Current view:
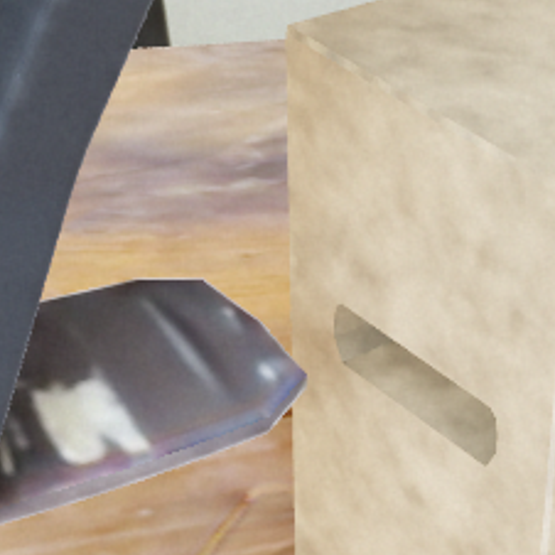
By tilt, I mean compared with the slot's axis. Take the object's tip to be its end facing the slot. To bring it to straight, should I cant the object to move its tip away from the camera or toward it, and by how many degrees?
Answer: Tip toward the camera, 4°
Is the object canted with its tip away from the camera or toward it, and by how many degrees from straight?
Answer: Tip away from the camera, 4°
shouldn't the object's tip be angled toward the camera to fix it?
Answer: yes
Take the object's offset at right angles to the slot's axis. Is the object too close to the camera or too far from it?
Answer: Too close
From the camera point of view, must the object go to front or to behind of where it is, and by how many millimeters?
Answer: To behind, 8 mm
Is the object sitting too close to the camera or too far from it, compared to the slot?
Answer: Too close
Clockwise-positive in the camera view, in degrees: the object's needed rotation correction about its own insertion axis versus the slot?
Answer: -13°
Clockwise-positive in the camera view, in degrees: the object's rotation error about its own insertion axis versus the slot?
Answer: 13°
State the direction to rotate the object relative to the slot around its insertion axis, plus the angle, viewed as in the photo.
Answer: counterclockwise, 13°
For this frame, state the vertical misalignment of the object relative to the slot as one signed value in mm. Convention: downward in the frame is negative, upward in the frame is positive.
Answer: +10 mm
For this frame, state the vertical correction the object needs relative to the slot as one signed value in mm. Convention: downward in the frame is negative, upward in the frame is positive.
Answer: -10 mm
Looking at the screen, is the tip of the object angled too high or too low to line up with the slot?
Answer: Too low
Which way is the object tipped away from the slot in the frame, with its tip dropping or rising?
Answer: dropping
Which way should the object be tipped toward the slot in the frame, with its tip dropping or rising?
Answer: rising
